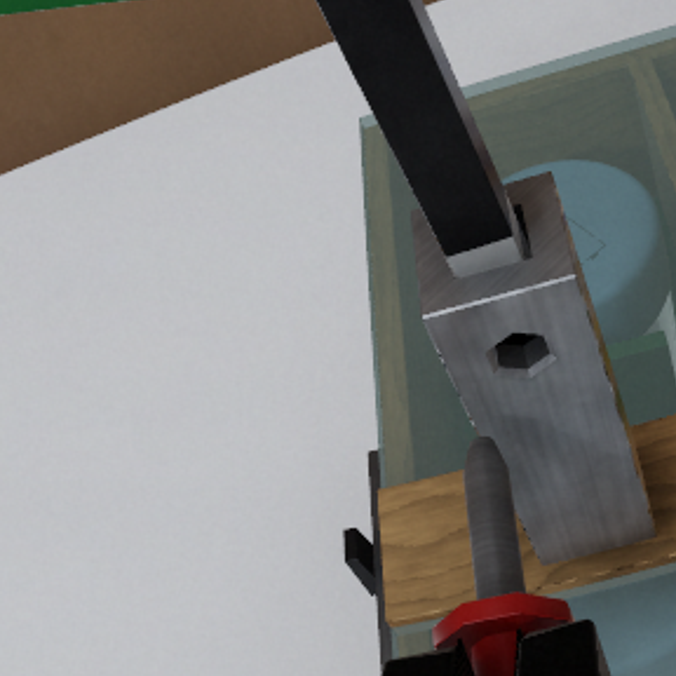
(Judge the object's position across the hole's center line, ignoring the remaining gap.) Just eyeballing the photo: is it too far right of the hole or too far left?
It's too far left.

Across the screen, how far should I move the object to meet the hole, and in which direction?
6.9 mm to the right

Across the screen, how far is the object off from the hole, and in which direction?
6.9 mm to the left

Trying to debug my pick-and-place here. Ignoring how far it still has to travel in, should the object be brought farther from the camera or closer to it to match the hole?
Closer

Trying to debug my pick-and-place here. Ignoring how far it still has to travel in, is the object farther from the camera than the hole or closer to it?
Farther

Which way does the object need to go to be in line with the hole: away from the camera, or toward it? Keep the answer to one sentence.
It needs to go toward the camera.
